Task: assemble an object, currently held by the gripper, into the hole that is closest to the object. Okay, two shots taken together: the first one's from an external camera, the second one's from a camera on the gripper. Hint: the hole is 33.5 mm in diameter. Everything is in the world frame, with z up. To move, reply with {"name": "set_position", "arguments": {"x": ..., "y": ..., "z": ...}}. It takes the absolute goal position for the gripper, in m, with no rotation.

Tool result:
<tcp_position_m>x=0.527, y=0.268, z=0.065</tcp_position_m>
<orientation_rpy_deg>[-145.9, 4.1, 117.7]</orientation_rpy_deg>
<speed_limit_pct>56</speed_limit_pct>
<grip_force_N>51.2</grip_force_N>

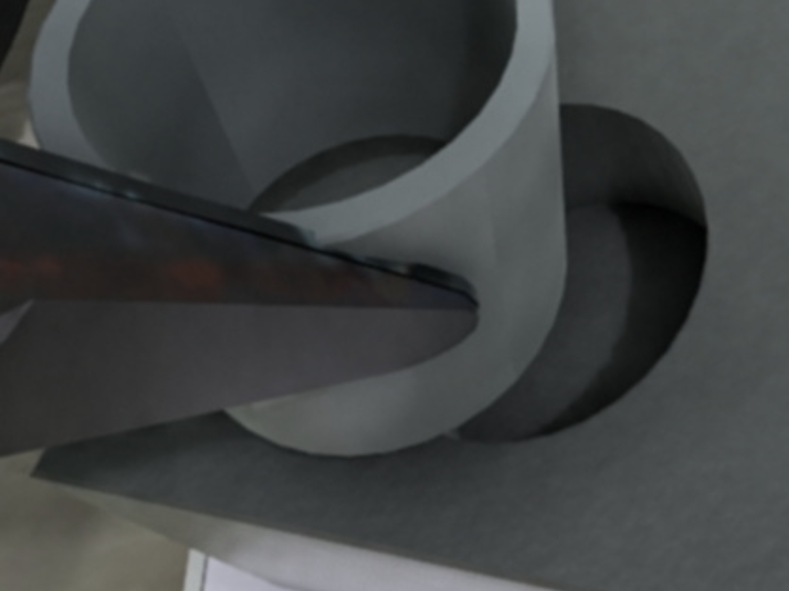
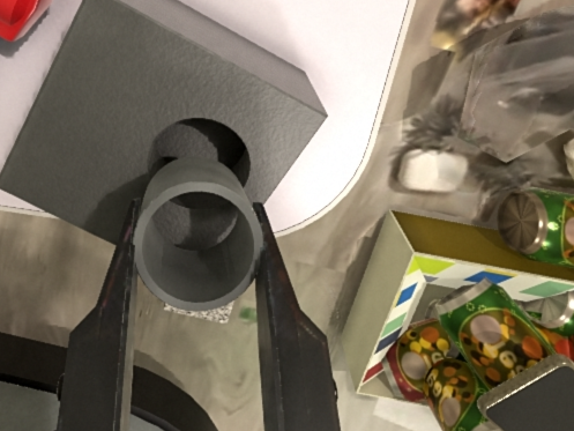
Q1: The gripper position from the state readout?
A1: x=0.527, y=0.268, z=0.065
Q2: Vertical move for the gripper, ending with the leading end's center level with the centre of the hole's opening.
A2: {"name": "set_position", "arguments": {"x": 0.527, "y": 0.268, "z": 0.059}}
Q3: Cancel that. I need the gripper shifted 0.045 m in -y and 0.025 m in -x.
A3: {"name": "set_position", "arguments": {"x": 0.502, "y": 0.223, "z": 0.065}}
